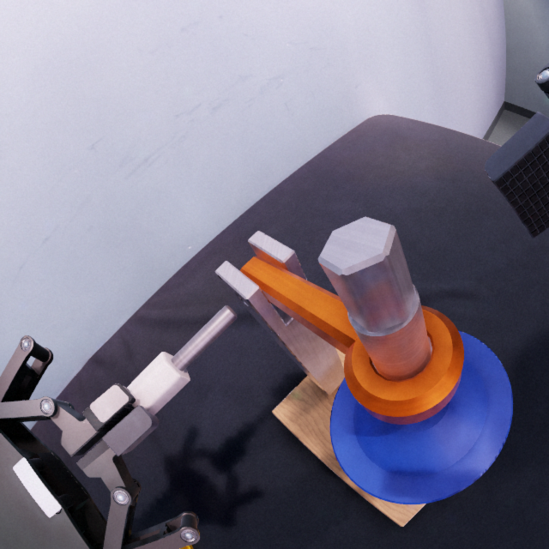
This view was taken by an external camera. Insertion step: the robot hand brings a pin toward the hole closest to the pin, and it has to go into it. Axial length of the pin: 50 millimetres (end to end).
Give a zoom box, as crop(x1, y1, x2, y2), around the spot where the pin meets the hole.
crop(150, 250, 270, 370)
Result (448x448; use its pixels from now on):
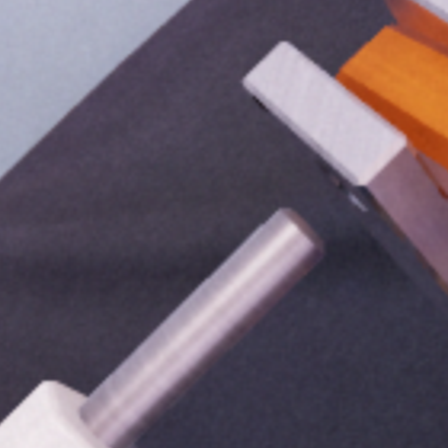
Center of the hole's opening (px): [341, 184]
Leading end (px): [308, 225]
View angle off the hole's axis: 86.5°
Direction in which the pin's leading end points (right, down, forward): [0.69, -0.69, 0.21]
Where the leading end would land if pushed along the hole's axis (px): [347, 187]
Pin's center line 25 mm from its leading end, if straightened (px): [123, 409]
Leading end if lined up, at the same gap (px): [304, 221]
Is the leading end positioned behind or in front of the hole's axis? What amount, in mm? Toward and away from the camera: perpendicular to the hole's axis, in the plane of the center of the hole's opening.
Hard to tell from this view: probably between 13.0 mm in front and 8.0 mm behind. A closer look or another angle would help.
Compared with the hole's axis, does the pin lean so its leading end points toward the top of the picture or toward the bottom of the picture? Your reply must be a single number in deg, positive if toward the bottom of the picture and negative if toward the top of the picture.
0.1
